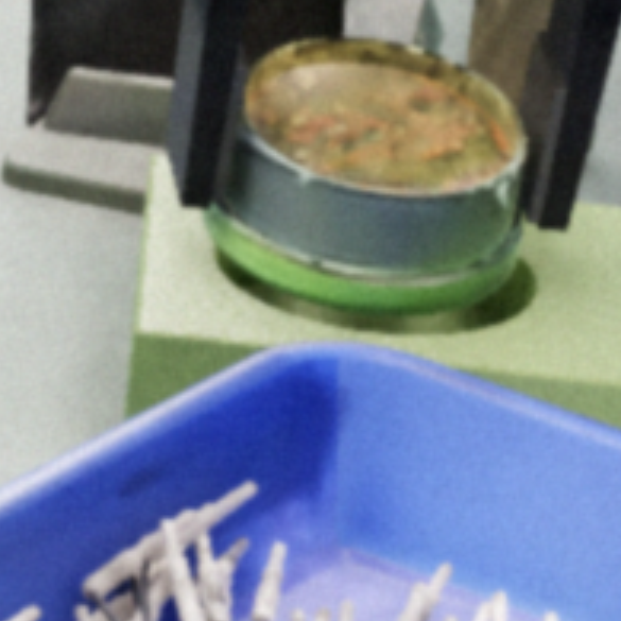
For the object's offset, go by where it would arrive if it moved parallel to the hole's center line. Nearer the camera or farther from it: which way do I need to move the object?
Nearer the camera.

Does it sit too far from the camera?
Yes.

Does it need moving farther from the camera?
No.

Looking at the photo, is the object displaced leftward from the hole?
Yes

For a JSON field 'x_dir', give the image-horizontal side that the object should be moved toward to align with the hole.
right

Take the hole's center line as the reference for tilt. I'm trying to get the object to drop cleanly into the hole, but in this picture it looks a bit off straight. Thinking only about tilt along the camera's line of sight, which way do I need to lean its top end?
Away from the camera

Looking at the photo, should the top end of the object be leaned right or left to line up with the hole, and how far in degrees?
Left, 4°

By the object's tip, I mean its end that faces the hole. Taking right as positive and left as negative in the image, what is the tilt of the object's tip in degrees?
-4°

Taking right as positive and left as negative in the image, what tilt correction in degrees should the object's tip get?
4°
